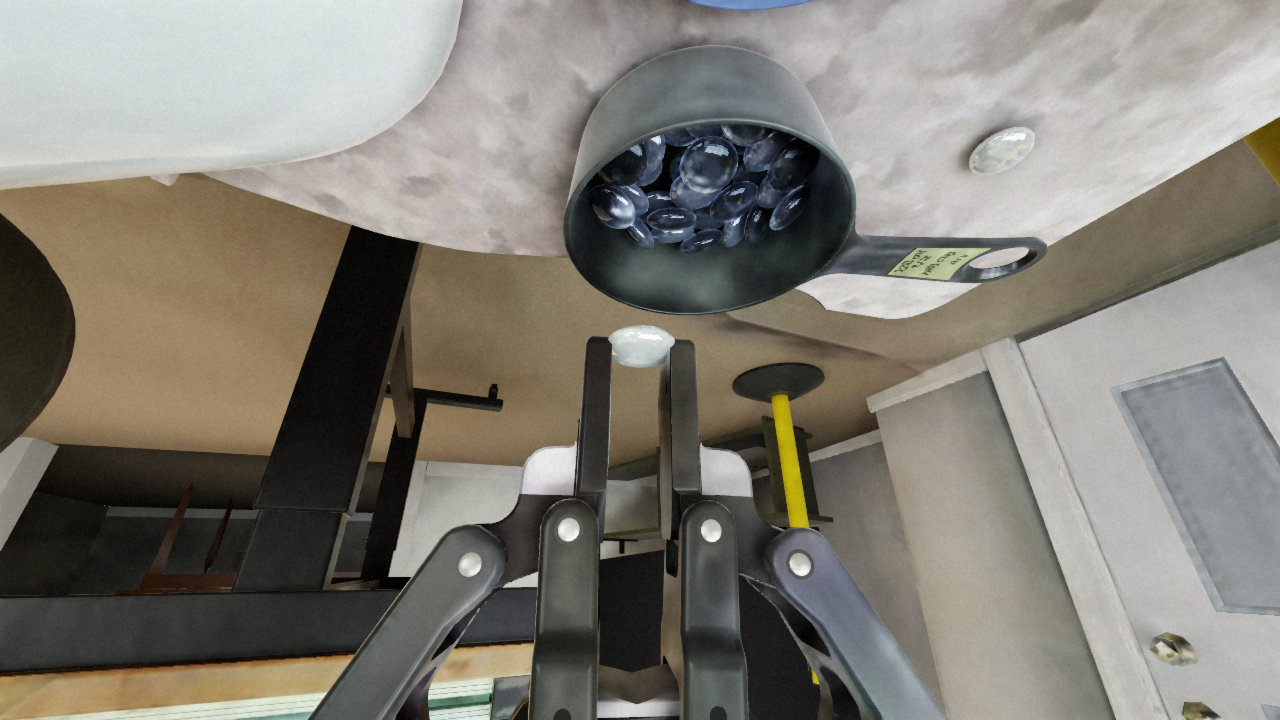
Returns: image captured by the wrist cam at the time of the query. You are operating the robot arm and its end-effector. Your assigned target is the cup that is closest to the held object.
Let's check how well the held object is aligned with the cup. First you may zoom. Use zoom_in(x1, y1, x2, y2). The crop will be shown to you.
zoom_in(180, 0, 890, 710)
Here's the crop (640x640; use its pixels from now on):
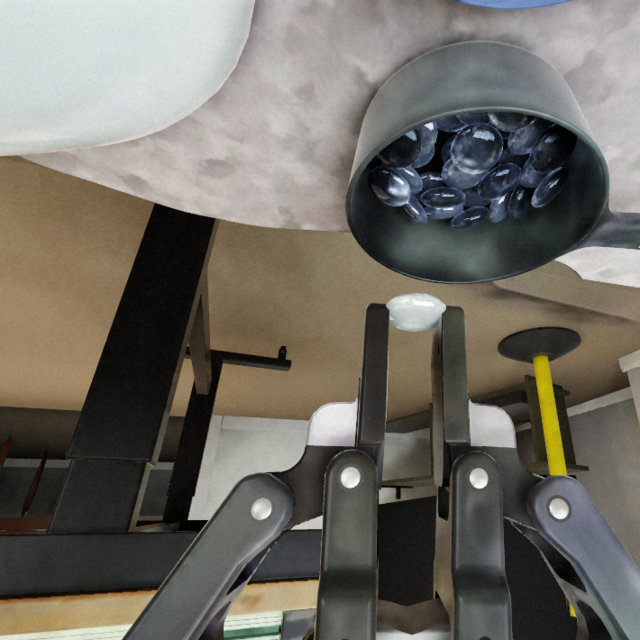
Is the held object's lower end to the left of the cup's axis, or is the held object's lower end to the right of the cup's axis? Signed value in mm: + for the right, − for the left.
-19
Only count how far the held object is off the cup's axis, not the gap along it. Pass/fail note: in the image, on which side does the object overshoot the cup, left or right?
Left
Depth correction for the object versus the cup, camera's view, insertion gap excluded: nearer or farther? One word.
farther
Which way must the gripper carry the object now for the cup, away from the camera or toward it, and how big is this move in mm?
Away from the camera, 13 mm.
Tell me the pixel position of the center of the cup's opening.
(472, 219)
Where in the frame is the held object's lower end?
(415, 300)
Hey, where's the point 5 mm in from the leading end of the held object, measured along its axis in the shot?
(415, 316)
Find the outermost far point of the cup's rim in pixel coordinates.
(470, 283)
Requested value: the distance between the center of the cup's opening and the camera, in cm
14.5 cm
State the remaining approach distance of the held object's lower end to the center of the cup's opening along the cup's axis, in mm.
37 mm
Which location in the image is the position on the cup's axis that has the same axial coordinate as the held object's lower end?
(482, 316)
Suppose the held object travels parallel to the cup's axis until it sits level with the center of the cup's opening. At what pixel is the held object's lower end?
(413, 199)
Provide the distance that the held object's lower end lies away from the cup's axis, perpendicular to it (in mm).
23 mm
